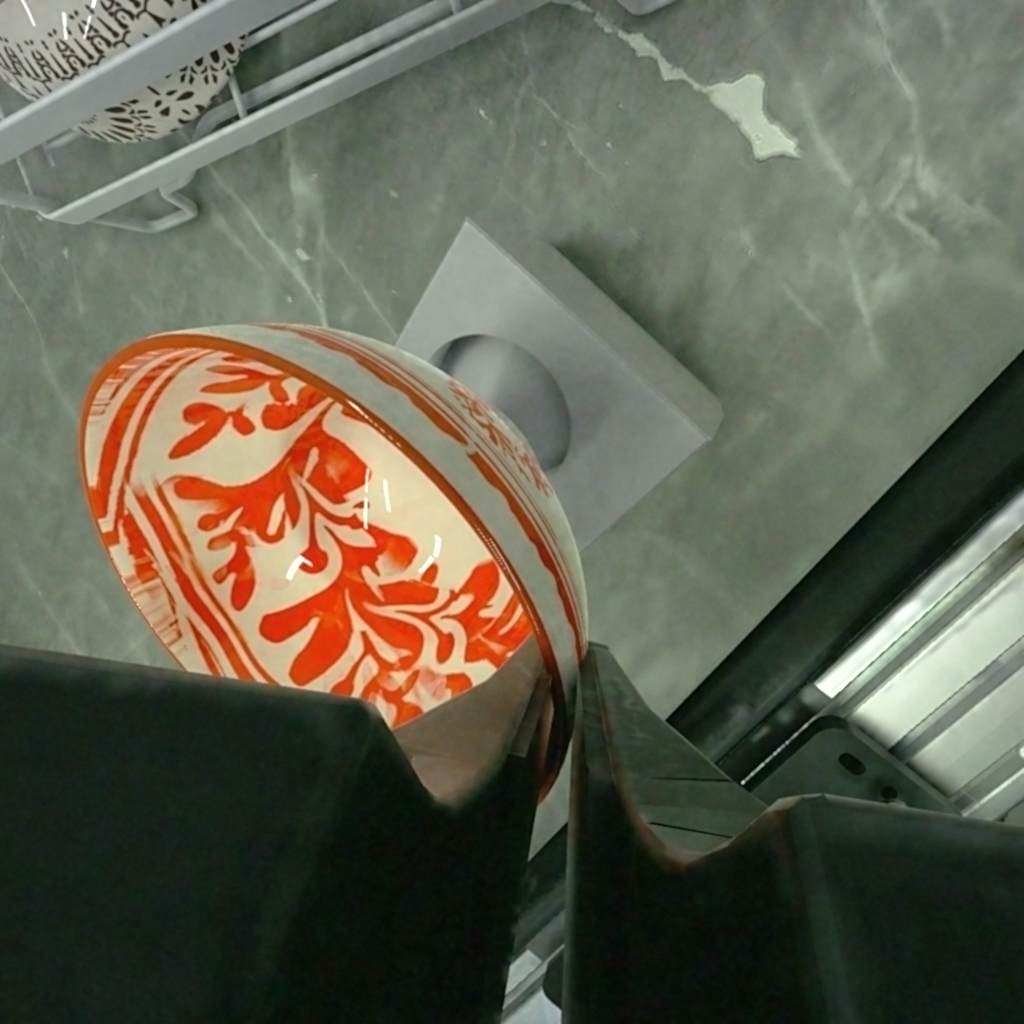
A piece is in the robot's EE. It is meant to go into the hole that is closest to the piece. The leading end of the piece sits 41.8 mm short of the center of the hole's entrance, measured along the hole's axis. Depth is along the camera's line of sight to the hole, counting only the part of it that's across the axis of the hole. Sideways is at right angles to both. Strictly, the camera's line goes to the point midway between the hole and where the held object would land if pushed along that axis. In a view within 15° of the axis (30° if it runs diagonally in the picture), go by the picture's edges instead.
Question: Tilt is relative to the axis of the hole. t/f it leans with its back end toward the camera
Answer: false
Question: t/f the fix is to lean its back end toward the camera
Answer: true
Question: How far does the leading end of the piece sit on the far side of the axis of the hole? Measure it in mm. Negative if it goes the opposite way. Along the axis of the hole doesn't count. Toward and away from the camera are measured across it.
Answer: -12.5
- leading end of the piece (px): [464, 472]
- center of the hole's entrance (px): [491, 417]
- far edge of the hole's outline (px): [445, 460]
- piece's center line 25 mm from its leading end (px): [409, 521]
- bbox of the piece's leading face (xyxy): [389, 386, 546, 548]
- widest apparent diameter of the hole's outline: 171 px
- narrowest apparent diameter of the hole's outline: 136 px
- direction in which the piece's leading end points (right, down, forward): [0.47, -0.51, 0.73]
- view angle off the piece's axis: 44 degrees
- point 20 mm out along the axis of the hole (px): [461, 444]
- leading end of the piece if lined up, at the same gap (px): [422, 478]
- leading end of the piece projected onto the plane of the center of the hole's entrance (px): [529, 410]
